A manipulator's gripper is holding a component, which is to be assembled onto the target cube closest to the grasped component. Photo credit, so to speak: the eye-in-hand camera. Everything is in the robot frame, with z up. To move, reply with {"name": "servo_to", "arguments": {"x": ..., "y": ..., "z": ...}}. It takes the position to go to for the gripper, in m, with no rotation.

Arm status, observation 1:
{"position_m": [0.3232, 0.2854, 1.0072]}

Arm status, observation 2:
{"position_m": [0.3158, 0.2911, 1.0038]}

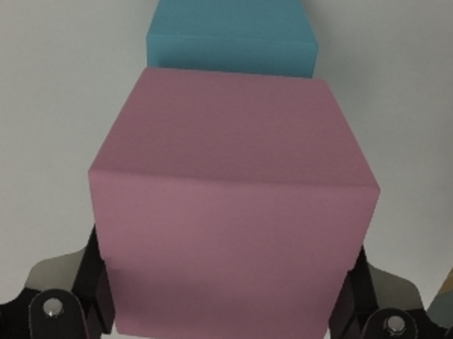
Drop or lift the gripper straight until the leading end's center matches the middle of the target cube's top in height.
{"name": "servo_to", "arguments": {"x": 0.3158, "y": 0.2911, "z": 0.9882}}
